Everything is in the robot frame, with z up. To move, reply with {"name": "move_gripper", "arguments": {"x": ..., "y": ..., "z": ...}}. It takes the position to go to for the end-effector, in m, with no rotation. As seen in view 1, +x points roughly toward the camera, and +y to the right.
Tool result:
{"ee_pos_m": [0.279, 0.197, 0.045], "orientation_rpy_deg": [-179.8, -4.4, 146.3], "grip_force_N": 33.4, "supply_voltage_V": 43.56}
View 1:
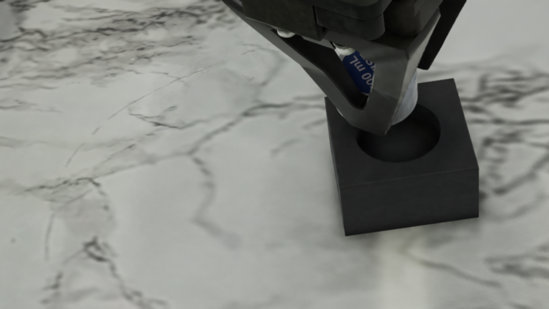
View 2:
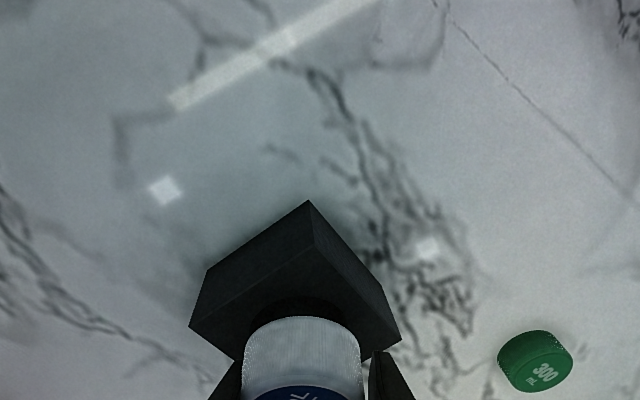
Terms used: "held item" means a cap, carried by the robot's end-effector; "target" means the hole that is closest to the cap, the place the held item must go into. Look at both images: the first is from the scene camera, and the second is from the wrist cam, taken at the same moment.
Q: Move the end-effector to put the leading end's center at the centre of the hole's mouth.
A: {"name": "move_gripper", "arguments": {"x": 0.284, "y": 0.204, "z": 0.031}}

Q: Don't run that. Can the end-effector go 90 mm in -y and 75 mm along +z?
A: {"name": "move_gripper", "arguments": {"x": 0.279, "y": 0.107, "z": 0.120}}

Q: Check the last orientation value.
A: [-179.8, -4.4, 146.3]
